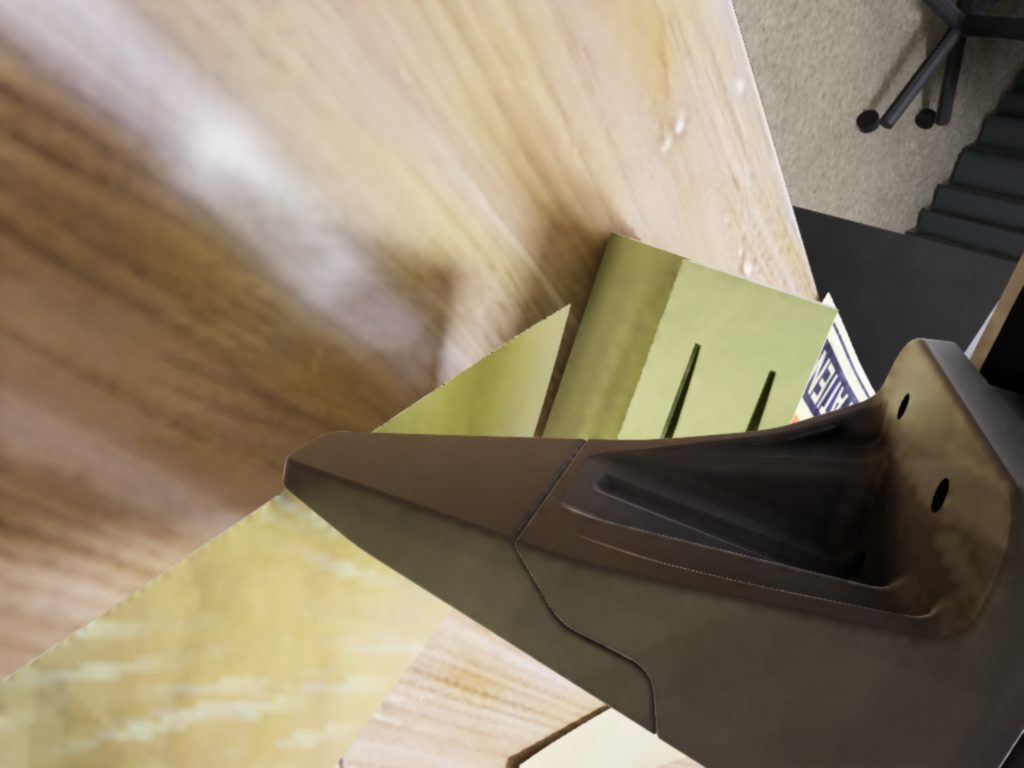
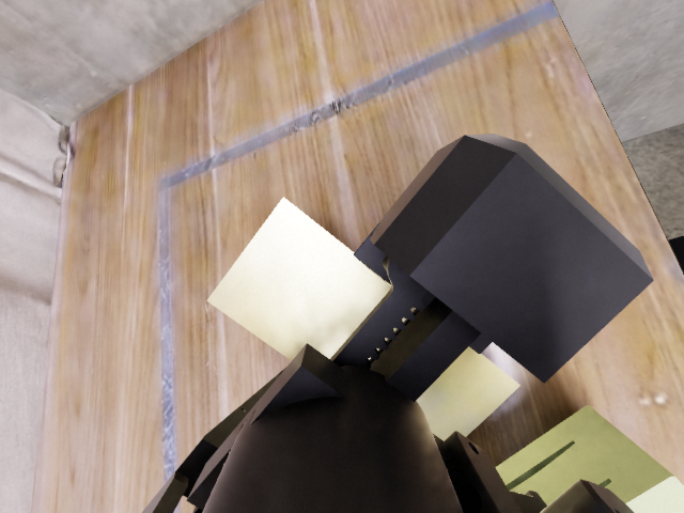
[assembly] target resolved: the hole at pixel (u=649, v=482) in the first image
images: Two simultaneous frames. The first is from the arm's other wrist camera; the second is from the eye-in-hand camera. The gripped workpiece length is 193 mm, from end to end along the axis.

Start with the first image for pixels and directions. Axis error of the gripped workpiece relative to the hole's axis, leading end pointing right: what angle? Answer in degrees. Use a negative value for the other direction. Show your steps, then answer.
Leading end at [532, 435]
50 mm back along its center line: [464, 508]
If it were straight, that would be at [459, 476]
The difference has a component of 3.1 px right
At about 4.03 px/mm, that's 3.1 / 4.03 = 0.8 mm
Its tail end leans asin(0.8 / 50) = 1° that way, so its leading end points left
Answer: -1
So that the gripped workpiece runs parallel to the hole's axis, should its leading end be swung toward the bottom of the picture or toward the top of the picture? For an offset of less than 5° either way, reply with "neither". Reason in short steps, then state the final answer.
Leading end at [532, 435]
50 mm back along its center line: [464, 508]
If it were straight, that would be at [459, 476]
The difference has a component of 31.9 px toward the bottom of the picture
At about 4.26 px/mm, that's 31.9 / 4.26 = 7.5 mm
Its tail end leans asin(7.5 / 50) = 9° that way, so its leading end points toward the top of the picture
Answer: Down
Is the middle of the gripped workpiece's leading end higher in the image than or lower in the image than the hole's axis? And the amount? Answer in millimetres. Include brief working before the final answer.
Leading end at [532, 435], hole at [649, 482]
Gap along the axis ≈ 6.8 mm
Pushed straight in, it lands at [539, 431]
Its miss has a component of 42.7 px toward the top of the picture
Scale that way ≈ 3.39 px/mm
Offset = 42.7 / 3.39 = 12.6 mm
Answer: 12.6 mm higher
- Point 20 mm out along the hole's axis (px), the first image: [634, 501]
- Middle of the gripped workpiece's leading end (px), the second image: [477, 426]
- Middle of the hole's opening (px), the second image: [511, 485]
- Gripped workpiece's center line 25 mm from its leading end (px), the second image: [450, 405]
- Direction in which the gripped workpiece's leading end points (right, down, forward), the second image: [0.78, 0.61, 0.11]
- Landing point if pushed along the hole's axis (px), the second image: [483, 432]
